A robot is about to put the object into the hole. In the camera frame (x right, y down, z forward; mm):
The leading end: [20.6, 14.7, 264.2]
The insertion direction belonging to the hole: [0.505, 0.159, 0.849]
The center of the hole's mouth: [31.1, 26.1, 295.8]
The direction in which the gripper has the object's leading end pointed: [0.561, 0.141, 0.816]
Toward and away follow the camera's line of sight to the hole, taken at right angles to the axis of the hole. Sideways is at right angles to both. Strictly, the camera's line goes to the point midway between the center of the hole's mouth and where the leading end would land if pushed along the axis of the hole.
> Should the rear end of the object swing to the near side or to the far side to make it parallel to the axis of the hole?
Near side
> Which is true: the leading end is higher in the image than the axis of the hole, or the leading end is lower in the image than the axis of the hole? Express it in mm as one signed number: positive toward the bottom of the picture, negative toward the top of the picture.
-7.2
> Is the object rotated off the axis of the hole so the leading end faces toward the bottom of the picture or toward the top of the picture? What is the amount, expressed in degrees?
Up, 2 deg
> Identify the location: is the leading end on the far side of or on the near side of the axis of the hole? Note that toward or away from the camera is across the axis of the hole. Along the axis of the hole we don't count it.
Near side
